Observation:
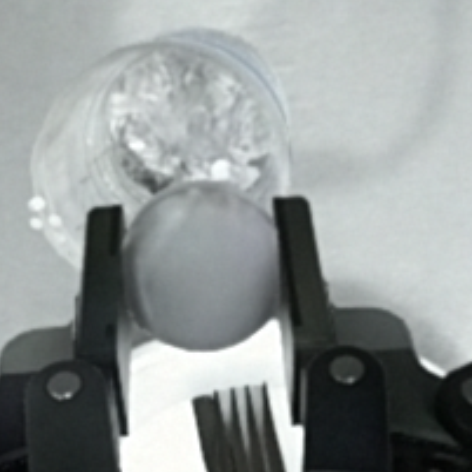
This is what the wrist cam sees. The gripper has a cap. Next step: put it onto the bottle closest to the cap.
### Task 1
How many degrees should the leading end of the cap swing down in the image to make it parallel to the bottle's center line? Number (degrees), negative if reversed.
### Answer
-1

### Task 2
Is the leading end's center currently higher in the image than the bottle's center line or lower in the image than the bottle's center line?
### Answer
lower

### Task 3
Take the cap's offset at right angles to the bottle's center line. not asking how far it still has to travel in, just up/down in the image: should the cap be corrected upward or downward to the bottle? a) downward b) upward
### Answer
b

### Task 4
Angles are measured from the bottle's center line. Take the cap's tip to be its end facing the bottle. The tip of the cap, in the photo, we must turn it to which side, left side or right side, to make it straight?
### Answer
right

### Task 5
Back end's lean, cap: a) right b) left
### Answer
a

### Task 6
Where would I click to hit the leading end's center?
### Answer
x=202, y=258

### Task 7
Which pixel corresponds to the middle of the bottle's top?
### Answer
x=134, y=213

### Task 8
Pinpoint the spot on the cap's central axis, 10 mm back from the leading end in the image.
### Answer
x=202, y=270

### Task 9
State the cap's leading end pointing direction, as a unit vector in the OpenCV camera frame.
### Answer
[-0.02, -0.18, 0.98]

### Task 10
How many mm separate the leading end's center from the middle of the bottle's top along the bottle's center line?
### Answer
Unclear when looking along the axis: roughly 0 to 14 mm. A look from the side would help.

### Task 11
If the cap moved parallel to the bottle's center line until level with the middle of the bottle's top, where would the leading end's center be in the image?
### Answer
x=204, y=249
